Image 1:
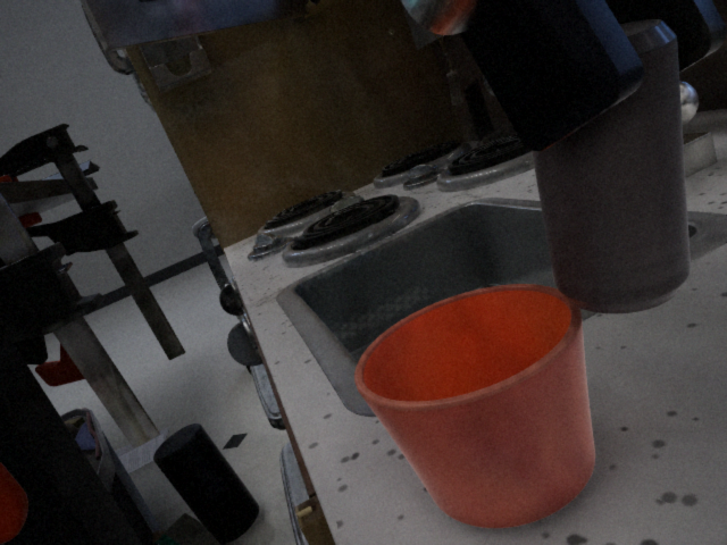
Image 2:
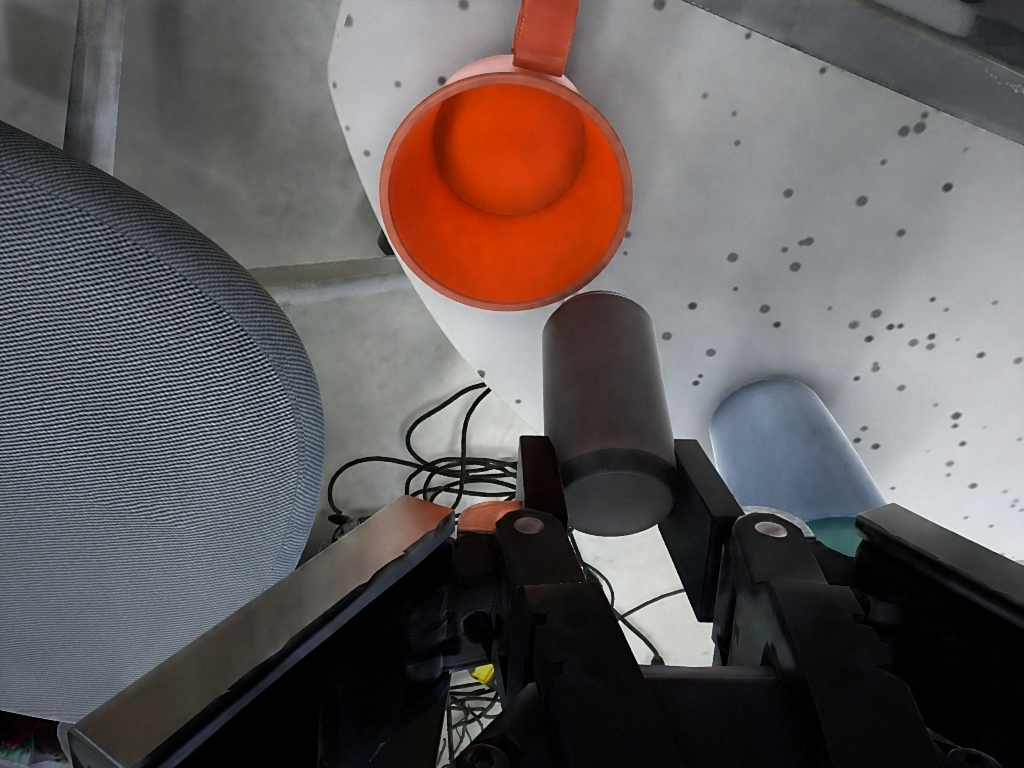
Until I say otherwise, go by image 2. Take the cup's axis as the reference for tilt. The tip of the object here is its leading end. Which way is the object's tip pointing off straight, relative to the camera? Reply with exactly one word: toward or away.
toward
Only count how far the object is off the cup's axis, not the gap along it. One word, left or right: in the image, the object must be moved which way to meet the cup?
left
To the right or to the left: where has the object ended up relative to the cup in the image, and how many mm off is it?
To the right, 20.1 mm
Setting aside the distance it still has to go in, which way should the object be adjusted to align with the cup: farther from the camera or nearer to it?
Nearer
